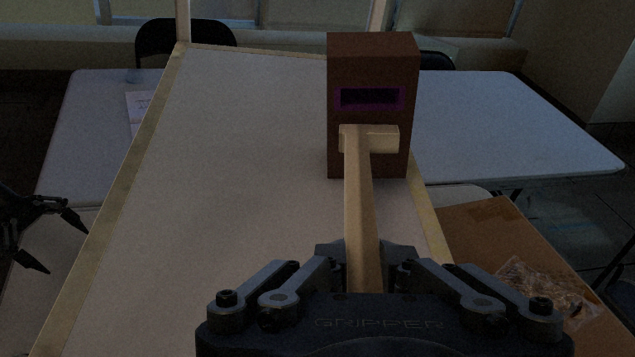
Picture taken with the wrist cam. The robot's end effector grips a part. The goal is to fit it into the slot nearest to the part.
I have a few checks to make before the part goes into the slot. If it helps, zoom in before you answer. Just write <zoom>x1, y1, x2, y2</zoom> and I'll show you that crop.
<zoom>170, 20, 480, 330</zoom>
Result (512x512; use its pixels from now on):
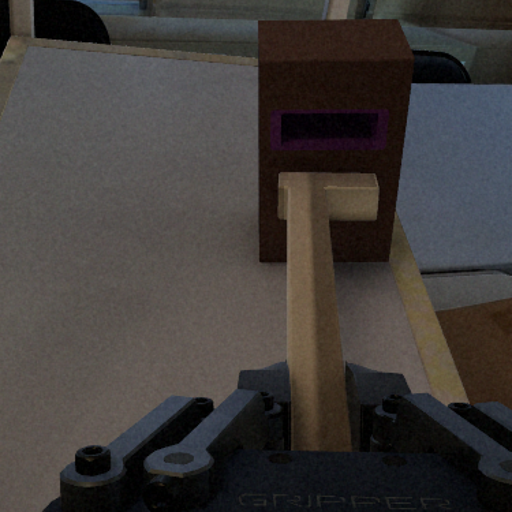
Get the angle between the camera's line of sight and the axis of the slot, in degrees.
28
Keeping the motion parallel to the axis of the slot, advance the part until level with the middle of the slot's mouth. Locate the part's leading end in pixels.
[322, 164]
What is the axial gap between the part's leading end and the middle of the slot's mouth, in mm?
21
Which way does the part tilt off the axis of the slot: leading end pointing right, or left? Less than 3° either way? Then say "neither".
neither
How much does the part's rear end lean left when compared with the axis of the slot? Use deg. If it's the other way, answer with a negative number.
1
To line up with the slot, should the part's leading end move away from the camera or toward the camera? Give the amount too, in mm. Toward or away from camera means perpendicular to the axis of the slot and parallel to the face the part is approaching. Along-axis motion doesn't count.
17 mm toward
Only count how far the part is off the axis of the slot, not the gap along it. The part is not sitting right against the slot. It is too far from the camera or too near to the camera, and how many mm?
Too far from the camera, by 17 mm.
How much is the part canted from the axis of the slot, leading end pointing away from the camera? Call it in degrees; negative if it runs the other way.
7
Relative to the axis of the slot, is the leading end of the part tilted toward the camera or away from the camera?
away
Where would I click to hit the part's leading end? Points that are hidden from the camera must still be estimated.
[326, 188]
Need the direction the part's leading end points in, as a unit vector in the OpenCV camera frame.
[0.05, -0.51, 0.86]
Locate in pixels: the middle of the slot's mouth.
[328, 130]
